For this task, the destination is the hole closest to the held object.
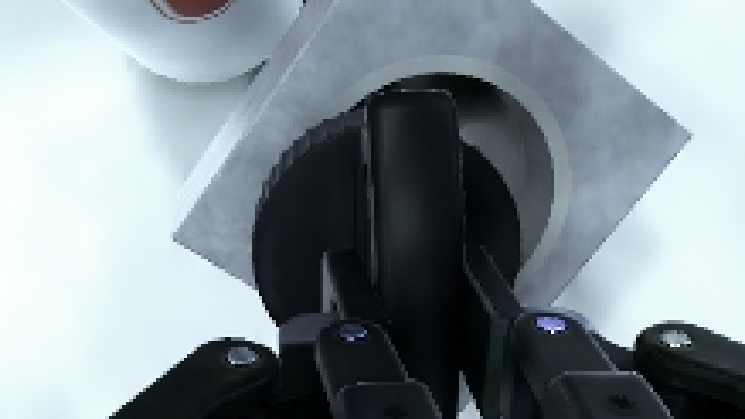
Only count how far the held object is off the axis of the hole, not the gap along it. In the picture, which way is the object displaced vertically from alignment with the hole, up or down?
Down

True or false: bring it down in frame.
False

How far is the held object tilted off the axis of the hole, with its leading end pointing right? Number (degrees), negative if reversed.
+4

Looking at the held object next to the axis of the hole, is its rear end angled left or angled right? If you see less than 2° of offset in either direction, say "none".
Left

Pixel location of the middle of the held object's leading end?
x=376, y=226

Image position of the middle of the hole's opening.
x=432, y=201

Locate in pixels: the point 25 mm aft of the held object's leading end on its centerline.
x=389, y=261

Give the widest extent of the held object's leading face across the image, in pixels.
245

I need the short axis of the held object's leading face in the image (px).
227

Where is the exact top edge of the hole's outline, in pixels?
x=439, y=72

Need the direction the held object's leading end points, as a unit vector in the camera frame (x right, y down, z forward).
[-0.05, -0.35, 0.94]

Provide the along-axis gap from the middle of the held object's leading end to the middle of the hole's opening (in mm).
4

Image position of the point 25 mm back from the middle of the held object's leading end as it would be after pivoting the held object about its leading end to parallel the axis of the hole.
x=396, y=260

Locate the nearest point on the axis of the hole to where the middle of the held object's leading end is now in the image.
x=435, y=205
